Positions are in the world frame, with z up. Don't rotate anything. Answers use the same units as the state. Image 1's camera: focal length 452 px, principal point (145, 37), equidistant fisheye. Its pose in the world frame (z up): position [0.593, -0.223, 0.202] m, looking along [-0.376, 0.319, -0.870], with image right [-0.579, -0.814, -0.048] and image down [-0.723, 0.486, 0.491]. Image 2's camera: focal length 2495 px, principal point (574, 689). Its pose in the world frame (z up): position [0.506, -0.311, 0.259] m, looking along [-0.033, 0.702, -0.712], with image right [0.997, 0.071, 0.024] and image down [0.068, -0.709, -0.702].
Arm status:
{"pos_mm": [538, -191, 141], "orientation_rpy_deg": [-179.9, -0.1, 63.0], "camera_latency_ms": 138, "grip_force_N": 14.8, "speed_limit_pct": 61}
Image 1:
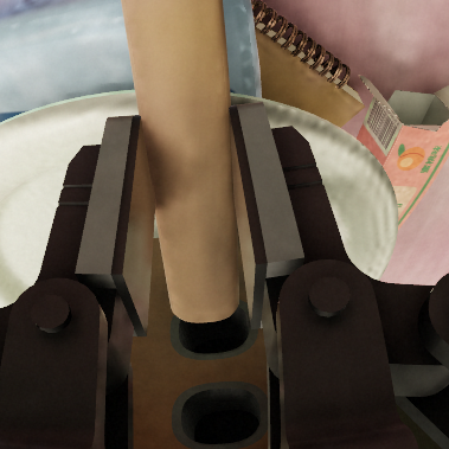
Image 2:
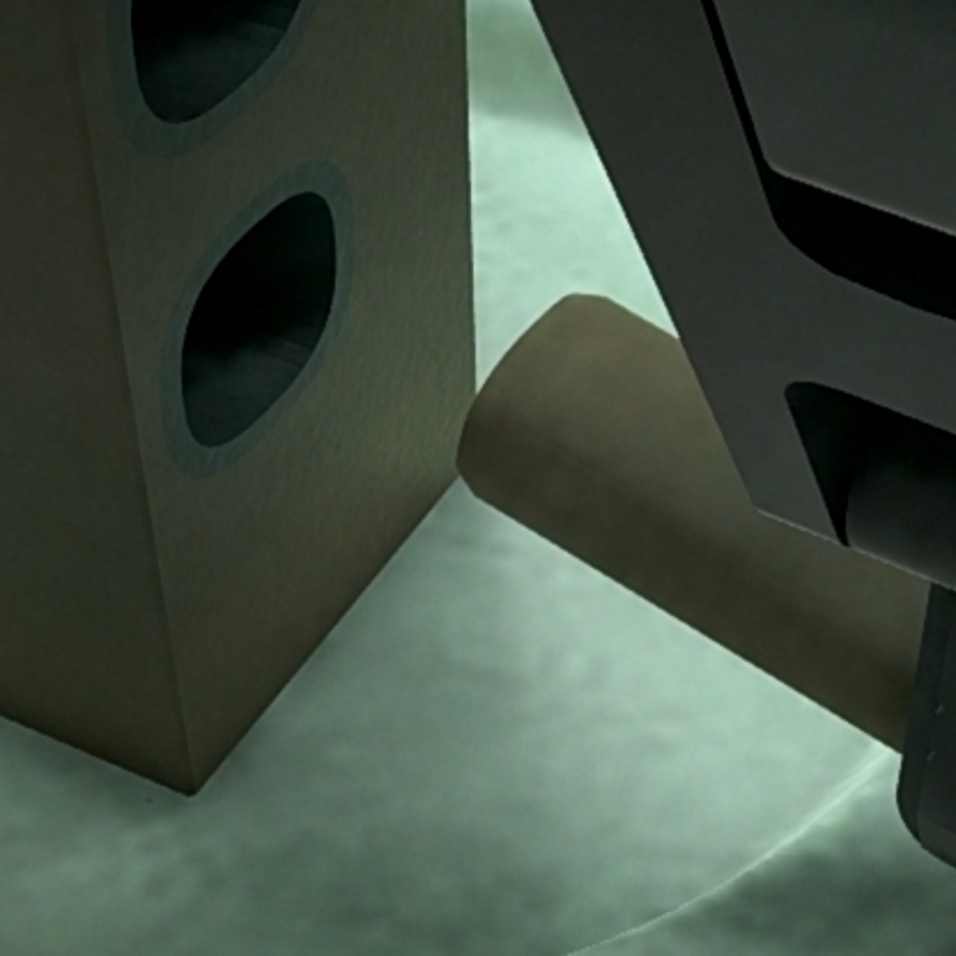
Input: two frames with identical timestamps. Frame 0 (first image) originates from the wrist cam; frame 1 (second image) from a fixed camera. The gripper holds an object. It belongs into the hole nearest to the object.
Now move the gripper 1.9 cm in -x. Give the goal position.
[519, -191, 141]

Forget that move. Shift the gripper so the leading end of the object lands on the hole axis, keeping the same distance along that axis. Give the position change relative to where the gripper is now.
[0, 0, -2]
